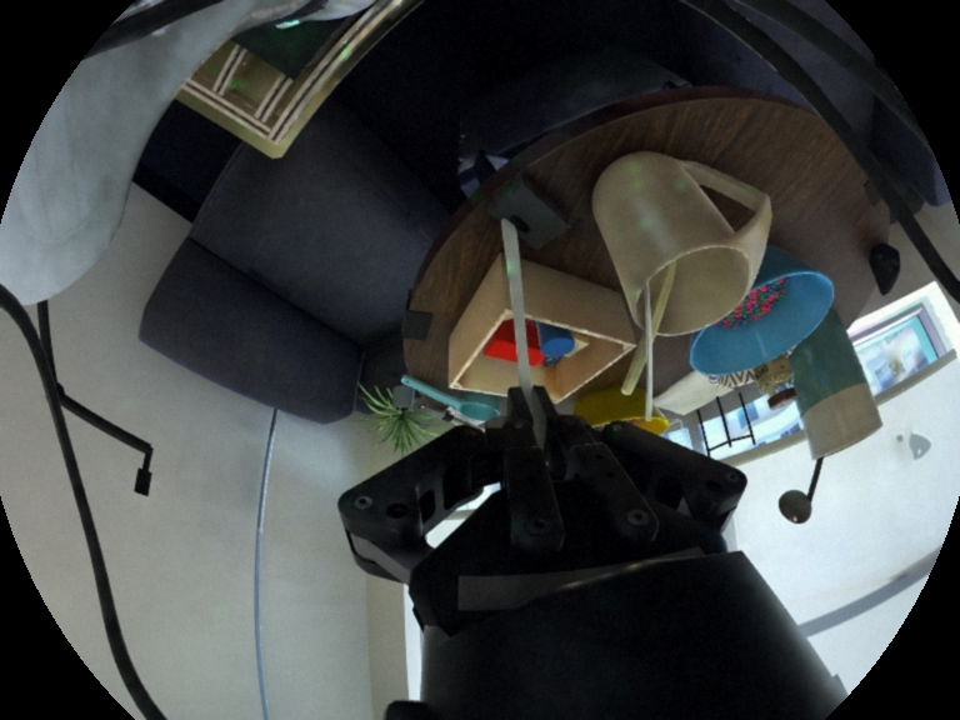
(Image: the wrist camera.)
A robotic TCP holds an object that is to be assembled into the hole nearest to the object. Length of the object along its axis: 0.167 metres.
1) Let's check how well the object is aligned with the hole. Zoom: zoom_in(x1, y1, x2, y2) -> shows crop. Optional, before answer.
zoom_in(410, 180, 540, 310)
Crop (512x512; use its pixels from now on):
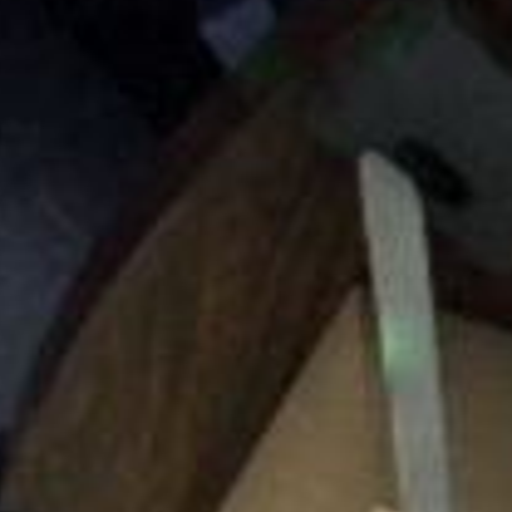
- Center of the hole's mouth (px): [433, 174]
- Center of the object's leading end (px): [388, 169]
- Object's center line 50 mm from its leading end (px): [412, 381]
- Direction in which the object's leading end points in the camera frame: [-0.02, -0.89, 0.45]
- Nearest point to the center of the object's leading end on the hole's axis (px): [434, 179]
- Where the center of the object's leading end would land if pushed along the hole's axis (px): [387, 164]
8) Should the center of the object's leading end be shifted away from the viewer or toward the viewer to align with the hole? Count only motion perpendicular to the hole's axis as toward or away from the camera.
Away
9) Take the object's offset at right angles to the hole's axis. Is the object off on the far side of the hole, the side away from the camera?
No
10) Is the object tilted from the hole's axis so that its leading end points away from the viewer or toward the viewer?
Toward
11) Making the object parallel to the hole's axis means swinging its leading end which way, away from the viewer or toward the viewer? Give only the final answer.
Away
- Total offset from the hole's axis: 8.6 mm
